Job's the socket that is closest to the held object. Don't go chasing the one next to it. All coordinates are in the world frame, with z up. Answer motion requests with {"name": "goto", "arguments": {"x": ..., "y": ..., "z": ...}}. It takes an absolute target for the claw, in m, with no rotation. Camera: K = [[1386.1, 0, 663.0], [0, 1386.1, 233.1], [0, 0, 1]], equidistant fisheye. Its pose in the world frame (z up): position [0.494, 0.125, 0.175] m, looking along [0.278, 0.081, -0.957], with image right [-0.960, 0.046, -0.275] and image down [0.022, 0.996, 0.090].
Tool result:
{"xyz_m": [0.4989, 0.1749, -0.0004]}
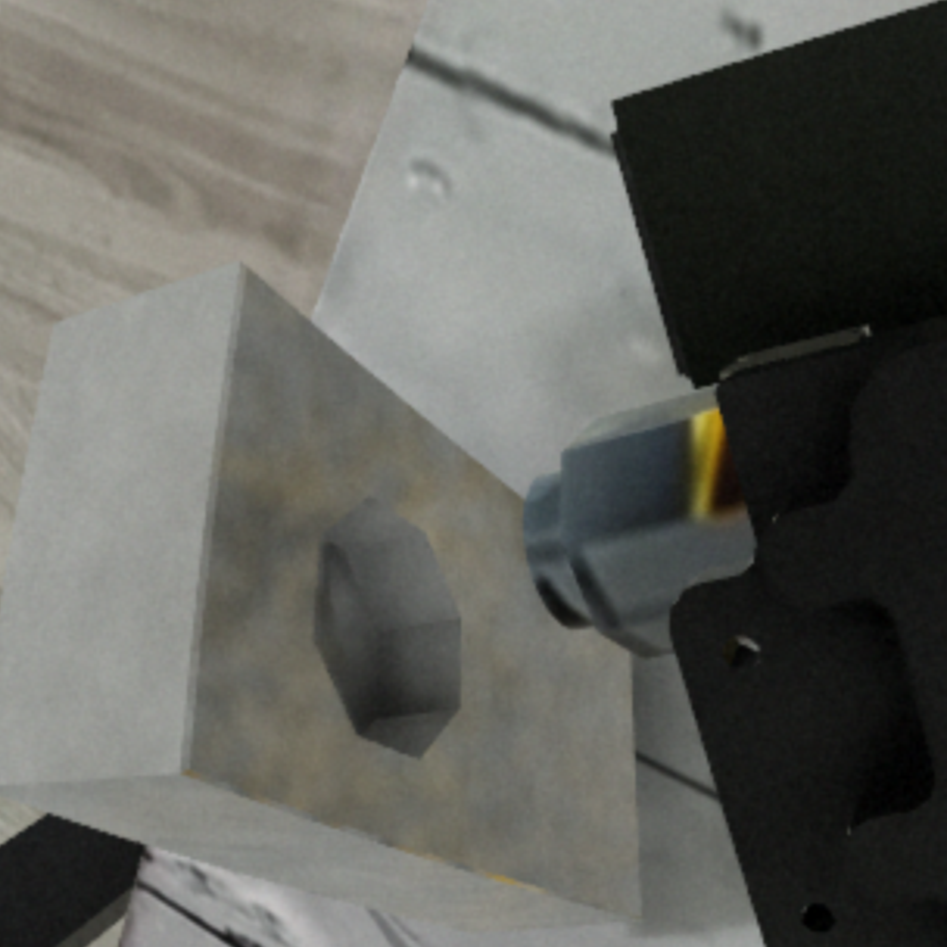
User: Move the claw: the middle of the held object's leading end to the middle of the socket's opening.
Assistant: {"name": "goto", "arguments": {"x": 0.5137, "y": 0.1792, "z": 0.0203}}
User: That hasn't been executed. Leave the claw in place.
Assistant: {"name": "goto", "arguments": {"x": 0.4989, "y": 0.1749, "z": -0.0004}}
